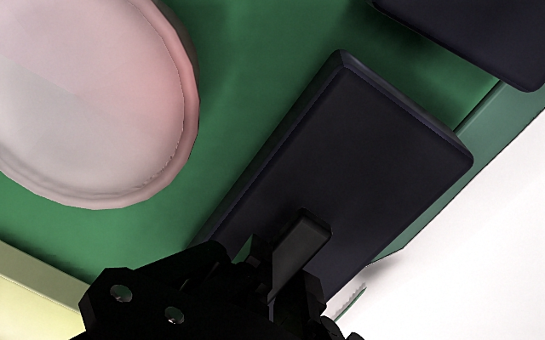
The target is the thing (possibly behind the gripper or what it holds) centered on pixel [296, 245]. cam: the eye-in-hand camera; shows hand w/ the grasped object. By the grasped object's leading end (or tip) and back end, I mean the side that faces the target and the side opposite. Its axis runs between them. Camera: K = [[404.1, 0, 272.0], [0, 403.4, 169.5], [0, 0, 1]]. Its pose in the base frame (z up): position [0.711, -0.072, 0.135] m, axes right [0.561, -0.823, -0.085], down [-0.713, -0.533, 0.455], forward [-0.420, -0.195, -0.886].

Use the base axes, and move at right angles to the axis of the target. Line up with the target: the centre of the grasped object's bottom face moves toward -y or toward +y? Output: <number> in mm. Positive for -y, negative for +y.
9

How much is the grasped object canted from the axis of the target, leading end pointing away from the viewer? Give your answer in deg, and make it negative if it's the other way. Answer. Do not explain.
4

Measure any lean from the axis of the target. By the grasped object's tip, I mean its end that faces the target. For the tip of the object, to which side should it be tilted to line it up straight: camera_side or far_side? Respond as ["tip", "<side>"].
["tip", "camera_side"]

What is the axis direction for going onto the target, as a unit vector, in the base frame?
[0.00, 0.00, -1.00]

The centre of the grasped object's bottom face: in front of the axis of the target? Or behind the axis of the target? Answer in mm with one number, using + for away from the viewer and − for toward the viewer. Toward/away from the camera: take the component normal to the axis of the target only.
-4

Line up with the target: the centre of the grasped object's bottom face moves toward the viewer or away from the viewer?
Away

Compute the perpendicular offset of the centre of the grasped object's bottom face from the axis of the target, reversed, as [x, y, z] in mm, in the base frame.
[0.8, -8.9, 0.0]

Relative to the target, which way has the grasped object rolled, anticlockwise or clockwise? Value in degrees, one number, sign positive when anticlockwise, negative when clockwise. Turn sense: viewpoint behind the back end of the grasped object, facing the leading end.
-1

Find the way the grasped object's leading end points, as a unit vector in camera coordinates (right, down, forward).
[0.08, -0.40, 0.91]

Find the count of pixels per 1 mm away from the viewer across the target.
2.0

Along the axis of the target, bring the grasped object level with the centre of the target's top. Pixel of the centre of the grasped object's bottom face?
(277, 235)
